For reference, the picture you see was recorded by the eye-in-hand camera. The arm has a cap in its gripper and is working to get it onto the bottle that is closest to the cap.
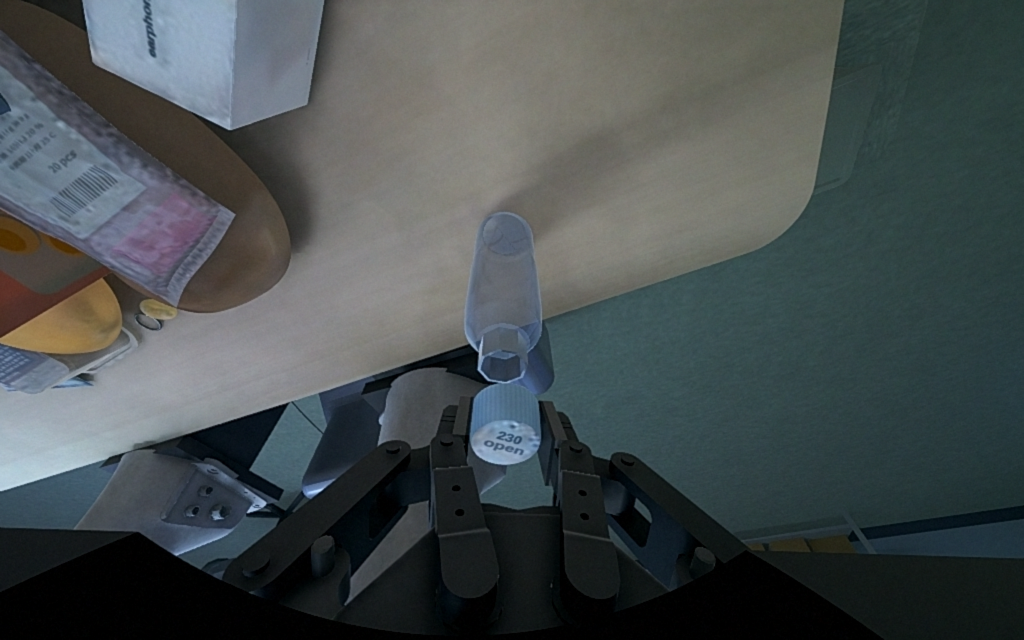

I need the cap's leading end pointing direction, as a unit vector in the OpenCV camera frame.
[-0.02, -0.54, 0.84]

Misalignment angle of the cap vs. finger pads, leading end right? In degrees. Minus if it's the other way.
0

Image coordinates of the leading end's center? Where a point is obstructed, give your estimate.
(505, 406)

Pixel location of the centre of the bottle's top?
(502, 367)

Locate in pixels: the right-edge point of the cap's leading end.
(538, 406)

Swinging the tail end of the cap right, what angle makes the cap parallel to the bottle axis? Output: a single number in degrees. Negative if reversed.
-1

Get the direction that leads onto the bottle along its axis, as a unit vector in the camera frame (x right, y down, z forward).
[-0.01, -0.64, 0.77]

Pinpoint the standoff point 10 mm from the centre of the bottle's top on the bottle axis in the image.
(502, 381)

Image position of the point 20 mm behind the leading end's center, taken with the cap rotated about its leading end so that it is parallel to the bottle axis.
(505, 442)

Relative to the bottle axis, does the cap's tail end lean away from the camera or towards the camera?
towards

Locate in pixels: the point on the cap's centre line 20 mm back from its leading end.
(505, 439)

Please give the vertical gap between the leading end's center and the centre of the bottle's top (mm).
25.1 mm

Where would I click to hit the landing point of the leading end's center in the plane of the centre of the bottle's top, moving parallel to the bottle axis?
(505, 370)

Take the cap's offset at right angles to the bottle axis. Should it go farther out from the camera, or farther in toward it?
Farther in toward the camera, 2.3 mm.
